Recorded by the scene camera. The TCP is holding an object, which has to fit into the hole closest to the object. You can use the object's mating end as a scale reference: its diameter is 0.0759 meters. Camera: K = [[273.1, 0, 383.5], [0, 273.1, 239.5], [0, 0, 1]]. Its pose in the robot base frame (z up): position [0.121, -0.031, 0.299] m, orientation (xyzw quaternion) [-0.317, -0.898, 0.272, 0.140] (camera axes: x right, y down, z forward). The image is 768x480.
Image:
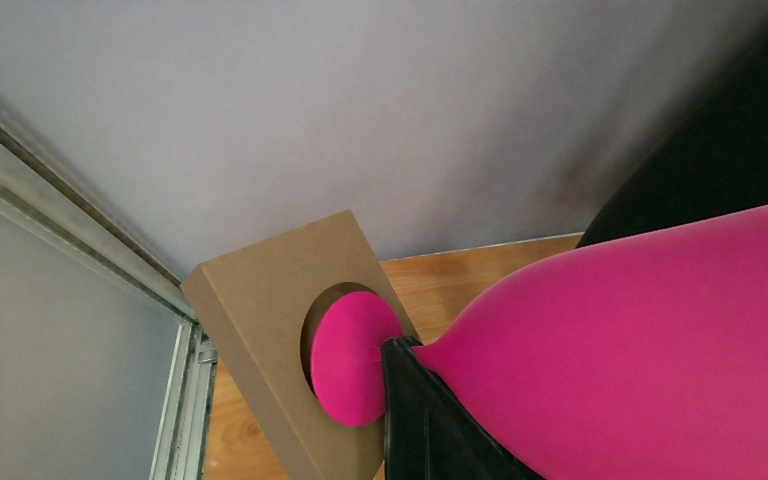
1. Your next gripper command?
Tilt the object's tail end 6° up in the image, pivoting on its leading end. Shift the object 6.8 mm up in the image. Then guide it straight in.
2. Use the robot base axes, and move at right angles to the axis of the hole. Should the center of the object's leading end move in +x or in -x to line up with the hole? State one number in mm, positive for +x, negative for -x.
-4.0
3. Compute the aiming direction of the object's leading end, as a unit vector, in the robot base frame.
[0.38, -0.57, -0.73]
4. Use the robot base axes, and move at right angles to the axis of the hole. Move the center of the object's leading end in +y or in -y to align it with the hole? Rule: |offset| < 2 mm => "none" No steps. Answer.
-y
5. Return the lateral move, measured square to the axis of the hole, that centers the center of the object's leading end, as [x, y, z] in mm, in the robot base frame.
[-4.0, -5.5, 1.2]
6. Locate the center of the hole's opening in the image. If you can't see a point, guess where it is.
[357, 342]
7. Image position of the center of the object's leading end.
[363, 353]
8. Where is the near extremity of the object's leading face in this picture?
[309, 363]
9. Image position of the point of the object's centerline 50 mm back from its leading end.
[429, 356]
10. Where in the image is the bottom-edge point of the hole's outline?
[364, 414]
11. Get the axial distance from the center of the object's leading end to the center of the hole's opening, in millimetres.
6.0 mm
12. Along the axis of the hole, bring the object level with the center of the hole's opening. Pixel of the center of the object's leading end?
[357, 354]
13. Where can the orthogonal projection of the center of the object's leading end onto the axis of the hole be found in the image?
[363, 341]
